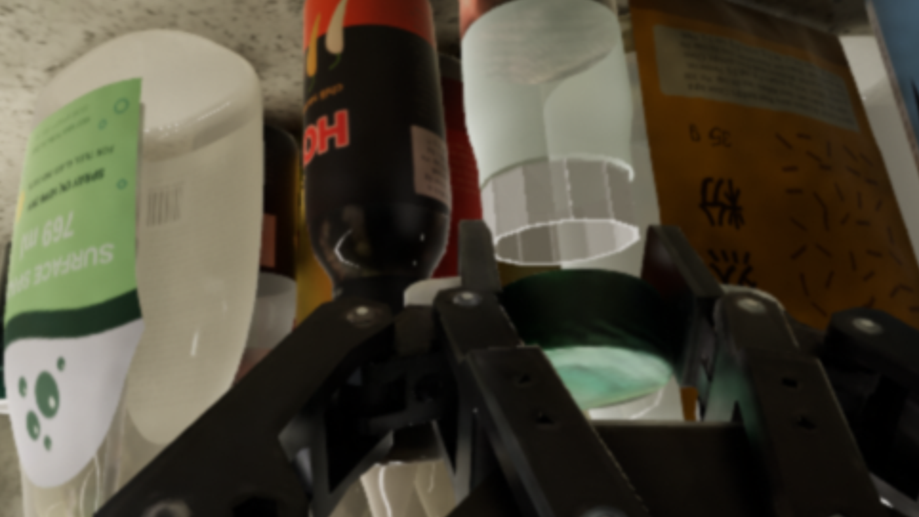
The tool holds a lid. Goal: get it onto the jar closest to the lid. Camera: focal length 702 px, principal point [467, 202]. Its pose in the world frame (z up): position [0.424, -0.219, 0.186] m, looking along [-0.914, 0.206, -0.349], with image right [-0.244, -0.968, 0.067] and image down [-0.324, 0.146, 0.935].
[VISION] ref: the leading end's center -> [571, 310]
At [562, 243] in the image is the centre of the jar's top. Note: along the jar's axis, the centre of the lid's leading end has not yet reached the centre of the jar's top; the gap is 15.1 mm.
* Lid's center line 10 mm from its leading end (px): [575, 350]
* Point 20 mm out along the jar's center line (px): [572, 328]
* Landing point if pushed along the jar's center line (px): [564, 247]
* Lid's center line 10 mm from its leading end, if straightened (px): [576, 353]

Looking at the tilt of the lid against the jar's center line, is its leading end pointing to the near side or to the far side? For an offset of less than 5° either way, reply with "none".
Far side

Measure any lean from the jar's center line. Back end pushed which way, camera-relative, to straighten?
Away from the camera.

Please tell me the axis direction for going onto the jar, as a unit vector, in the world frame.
[0.00, 0.00, -1.00]

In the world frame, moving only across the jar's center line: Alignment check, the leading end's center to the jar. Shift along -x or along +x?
+x

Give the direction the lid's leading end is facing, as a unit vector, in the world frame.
[-0.25, 0.00, -0.97]

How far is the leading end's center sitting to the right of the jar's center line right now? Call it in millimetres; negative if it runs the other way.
0

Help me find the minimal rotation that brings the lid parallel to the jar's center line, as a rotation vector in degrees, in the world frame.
[0, -14, 0]
